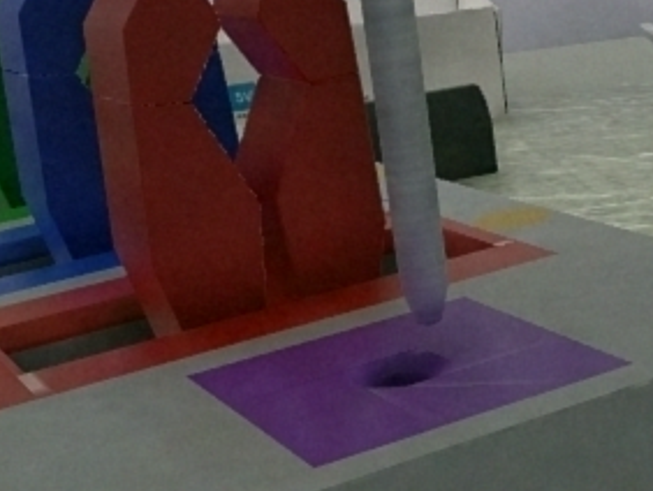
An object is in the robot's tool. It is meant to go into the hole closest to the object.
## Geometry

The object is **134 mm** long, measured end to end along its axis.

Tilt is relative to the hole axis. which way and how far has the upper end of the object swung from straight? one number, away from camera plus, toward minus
-3.3°
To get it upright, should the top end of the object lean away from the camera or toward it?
away
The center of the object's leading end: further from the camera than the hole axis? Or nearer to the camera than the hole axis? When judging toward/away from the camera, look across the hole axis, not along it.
further
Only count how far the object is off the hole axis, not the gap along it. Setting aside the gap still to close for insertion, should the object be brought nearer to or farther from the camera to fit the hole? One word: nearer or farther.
nearer
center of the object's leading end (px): (429, 322)
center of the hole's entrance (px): (400, 370)
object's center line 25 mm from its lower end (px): (397, 78)
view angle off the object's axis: 69.5°
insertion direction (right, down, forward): [0.11, 0.90, 0.43]
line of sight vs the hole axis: 71.1°
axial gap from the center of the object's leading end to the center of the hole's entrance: 2.5 mm
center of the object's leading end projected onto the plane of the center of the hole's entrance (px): (432, 344)
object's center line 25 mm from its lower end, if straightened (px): (392, 76)
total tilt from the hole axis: 3.5°
